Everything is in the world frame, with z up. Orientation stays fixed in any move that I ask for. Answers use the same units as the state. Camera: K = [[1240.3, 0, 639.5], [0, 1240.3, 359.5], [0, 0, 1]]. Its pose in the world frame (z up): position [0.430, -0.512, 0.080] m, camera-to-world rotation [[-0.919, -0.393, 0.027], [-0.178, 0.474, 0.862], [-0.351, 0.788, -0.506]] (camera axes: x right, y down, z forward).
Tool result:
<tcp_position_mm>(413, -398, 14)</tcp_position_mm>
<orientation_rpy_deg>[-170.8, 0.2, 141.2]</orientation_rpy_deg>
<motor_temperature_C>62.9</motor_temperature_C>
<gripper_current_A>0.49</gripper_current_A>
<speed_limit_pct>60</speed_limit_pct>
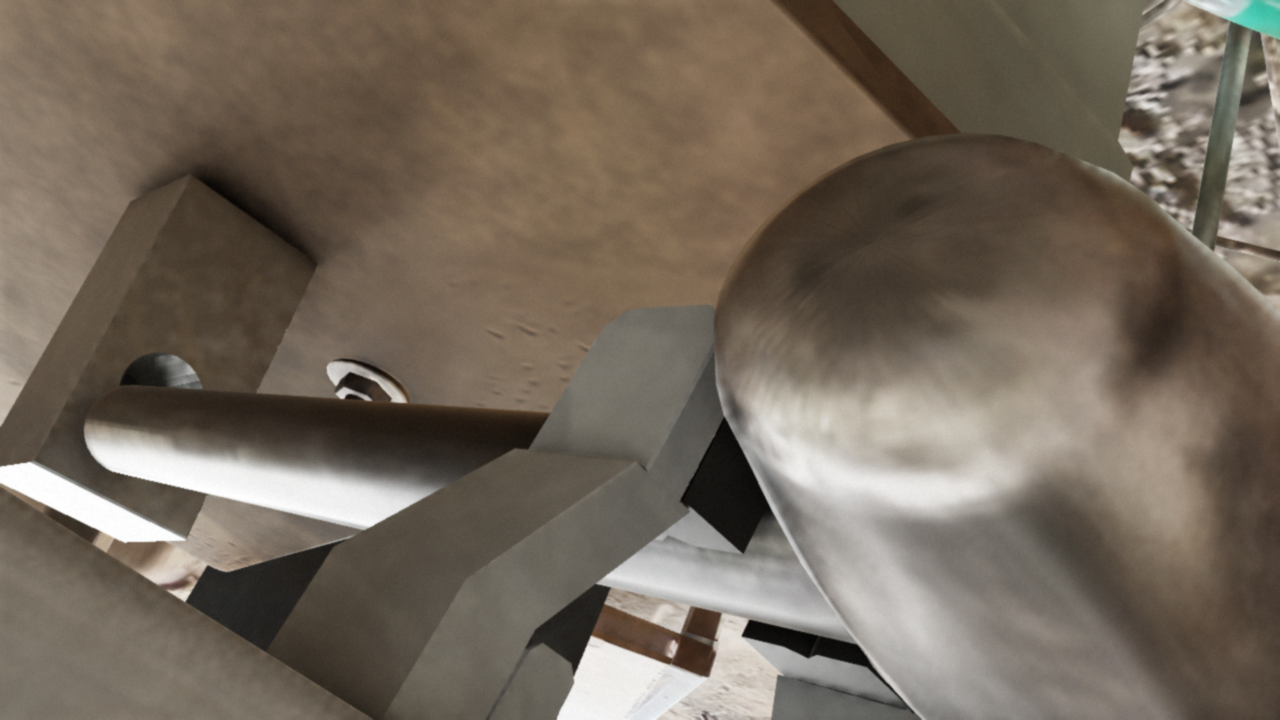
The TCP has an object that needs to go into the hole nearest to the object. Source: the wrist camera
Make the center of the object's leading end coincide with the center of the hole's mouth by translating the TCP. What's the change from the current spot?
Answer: (5, 18, -17)
